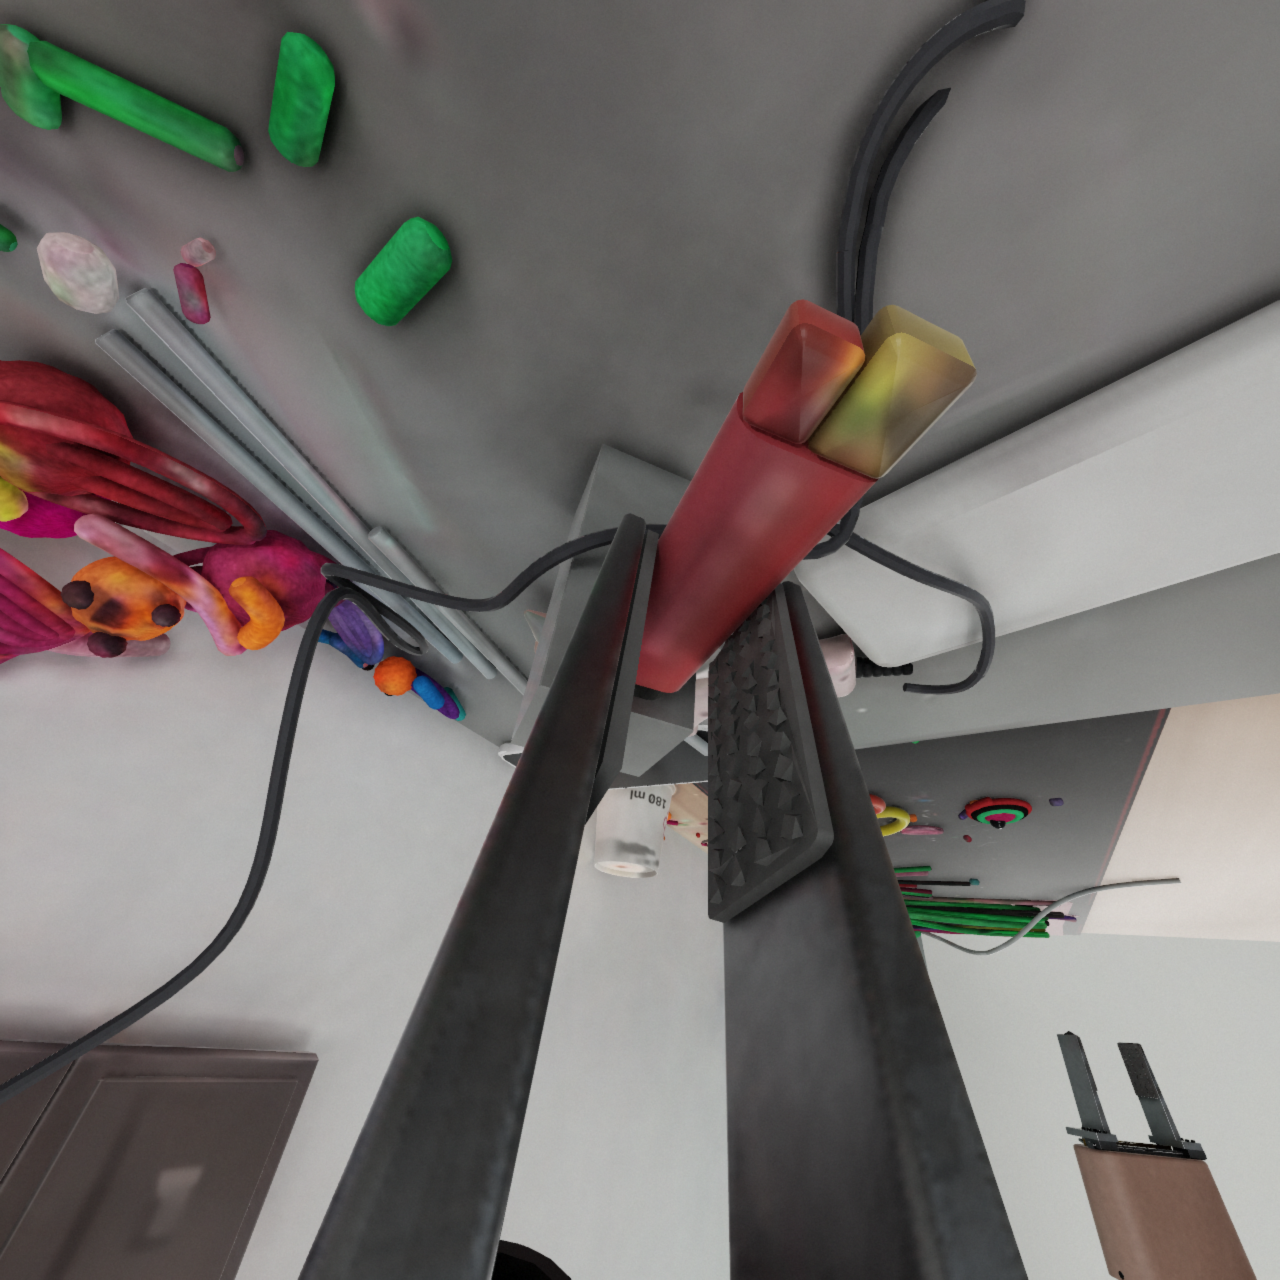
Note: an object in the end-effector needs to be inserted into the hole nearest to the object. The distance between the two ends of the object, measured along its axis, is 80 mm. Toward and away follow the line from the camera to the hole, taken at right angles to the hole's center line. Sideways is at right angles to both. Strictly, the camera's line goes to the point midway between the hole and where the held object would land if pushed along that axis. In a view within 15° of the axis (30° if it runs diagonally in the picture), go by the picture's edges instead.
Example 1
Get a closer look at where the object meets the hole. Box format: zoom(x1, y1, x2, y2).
zoom(470, 360, 920, 810)
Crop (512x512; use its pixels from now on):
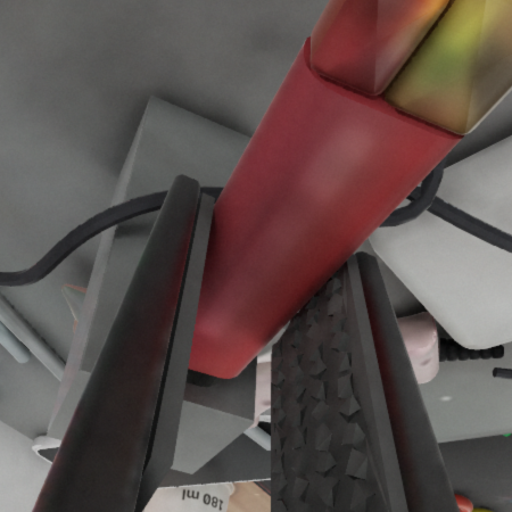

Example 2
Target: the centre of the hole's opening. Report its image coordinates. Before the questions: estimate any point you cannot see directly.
(172, 349)

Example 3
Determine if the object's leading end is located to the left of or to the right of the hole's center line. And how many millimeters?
right, 3.4 mm

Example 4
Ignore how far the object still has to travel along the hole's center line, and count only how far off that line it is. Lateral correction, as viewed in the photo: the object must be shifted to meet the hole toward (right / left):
Left

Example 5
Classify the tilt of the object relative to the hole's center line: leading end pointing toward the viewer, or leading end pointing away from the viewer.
away

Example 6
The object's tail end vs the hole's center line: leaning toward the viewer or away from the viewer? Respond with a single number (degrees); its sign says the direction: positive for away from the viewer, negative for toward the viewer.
-3

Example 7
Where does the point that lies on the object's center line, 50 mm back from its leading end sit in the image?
(319, 178)

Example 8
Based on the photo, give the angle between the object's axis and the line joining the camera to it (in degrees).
34°

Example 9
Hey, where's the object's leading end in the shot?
(194, 349)

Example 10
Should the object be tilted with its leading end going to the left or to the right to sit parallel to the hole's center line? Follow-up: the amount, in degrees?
left, 1°

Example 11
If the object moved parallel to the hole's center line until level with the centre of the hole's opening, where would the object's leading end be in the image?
(186, 359)

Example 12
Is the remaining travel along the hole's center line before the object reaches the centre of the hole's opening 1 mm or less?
no

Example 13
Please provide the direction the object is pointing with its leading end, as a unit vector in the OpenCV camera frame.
[-0.33, 0.49, 0.80]

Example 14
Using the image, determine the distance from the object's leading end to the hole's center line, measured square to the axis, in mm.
3.4 mm
